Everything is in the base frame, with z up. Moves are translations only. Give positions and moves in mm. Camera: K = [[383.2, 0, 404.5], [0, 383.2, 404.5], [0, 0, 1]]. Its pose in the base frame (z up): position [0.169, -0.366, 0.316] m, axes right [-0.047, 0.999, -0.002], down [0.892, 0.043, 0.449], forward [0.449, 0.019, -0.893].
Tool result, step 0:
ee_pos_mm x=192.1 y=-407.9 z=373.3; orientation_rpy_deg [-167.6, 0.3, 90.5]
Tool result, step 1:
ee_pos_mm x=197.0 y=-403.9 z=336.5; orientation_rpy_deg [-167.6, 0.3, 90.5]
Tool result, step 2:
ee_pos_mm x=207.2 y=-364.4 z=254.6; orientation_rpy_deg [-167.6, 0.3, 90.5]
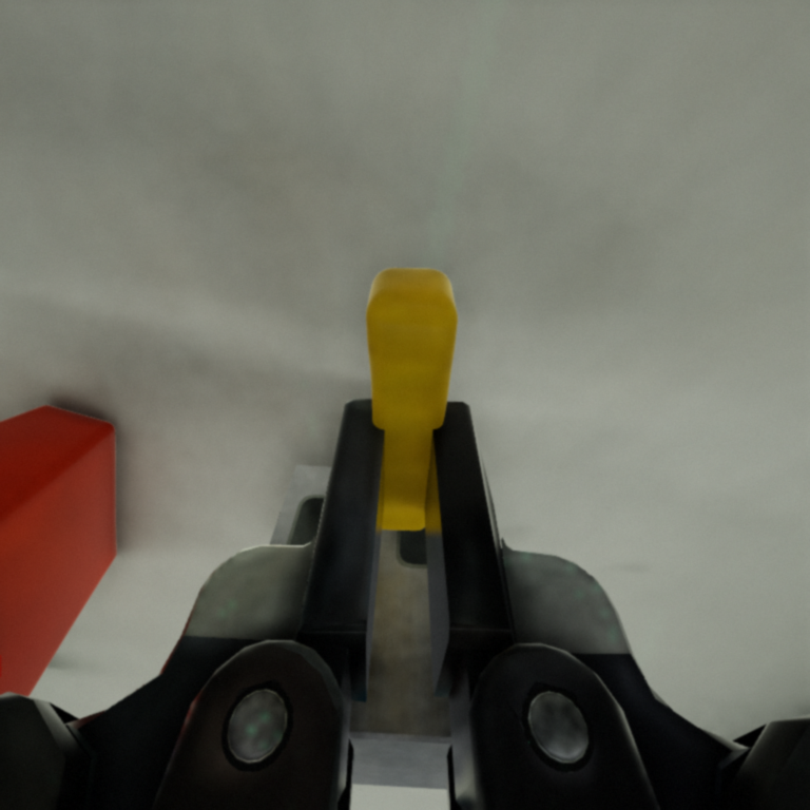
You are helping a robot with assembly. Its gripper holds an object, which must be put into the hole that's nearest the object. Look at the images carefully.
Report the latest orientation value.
[-167.6, 0.3, 90.5]
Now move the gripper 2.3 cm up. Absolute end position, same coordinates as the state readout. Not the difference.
x=207.2 y=-364.4 z=277.6
